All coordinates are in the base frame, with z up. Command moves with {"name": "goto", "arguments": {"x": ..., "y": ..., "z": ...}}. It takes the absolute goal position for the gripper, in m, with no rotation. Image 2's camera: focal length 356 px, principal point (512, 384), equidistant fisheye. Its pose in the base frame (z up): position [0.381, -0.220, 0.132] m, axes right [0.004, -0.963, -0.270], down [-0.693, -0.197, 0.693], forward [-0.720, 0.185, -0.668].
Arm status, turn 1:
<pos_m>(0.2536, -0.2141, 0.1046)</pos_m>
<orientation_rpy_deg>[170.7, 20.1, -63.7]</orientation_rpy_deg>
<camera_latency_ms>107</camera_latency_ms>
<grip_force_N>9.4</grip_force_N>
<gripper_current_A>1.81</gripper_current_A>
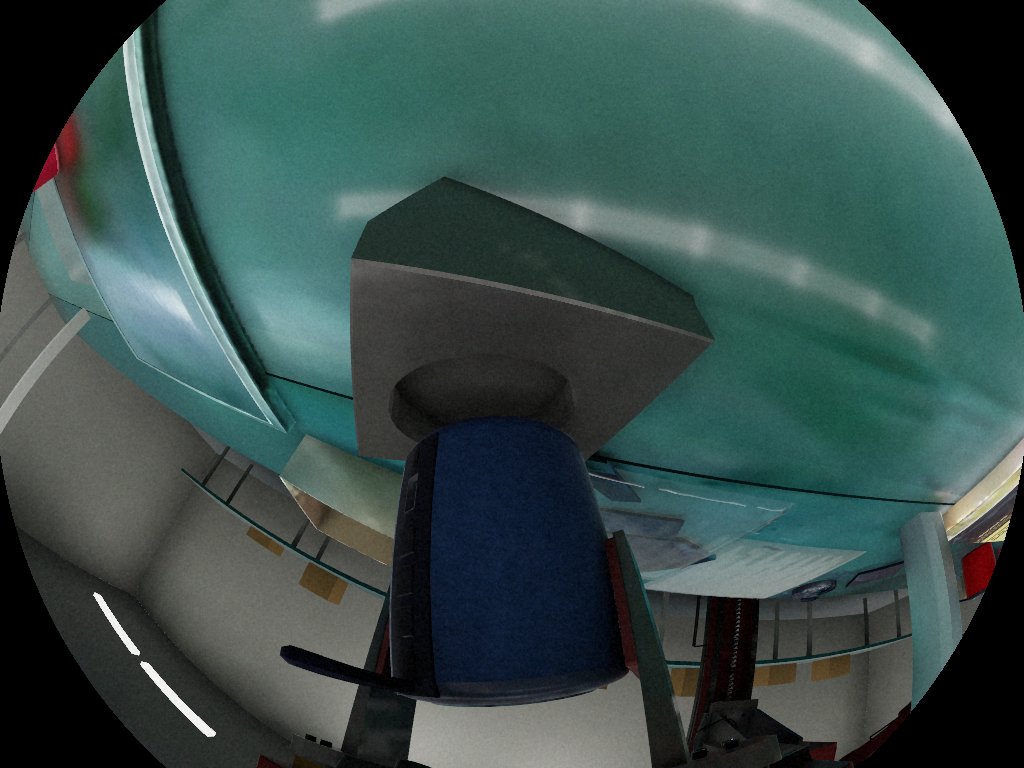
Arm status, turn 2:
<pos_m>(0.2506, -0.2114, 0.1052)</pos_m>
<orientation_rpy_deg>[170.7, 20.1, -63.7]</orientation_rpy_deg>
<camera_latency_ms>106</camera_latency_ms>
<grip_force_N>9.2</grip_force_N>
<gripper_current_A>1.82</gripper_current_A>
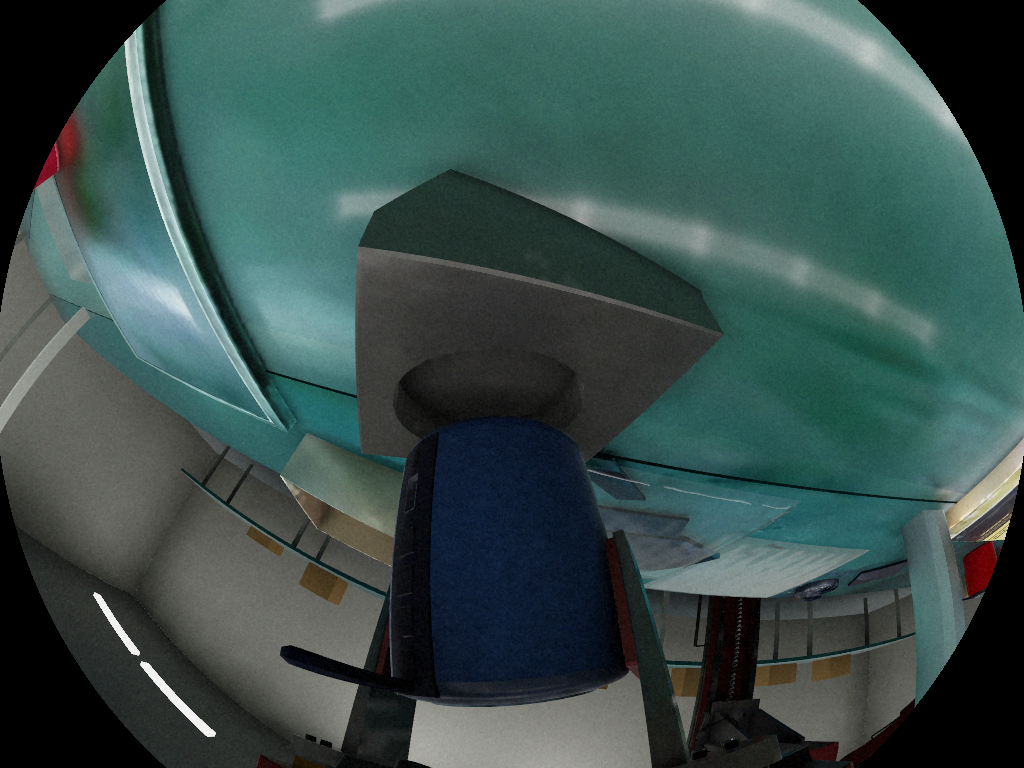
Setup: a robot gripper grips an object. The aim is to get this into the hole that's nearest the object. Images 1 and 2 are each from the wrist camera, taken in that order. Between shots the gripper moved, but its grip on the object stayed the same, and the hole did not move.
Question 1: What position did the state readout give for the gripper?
(0.2506, -0.2114, 0.1052)
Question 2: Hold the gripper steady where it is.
{"name": "goto", "arguments": {"x": 0.2506, "y": -0.2114, "z": 0.1052}}
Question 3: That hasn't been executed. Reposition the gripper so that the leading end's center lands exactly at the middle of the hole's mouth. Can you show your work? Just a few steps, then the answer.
Now at (0.2506, -0.2114, 0.1052)
Move by (0.0213, 0.0063, -0.0156)
x: 0.2506 + 0.0213 = 0.2719
y: -0.2114 + 0.0063 = -0.2051
z: 0.1052 - 0.0156 = 0.0896
Final answer: {"name": "goto", "arguments": {"x": 0.2719, "y": -0.2051, "z": 0.0896}}
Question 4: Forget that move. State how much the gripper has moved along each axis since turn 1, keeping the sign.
(-0.0030, 0.0027, 0.0006)
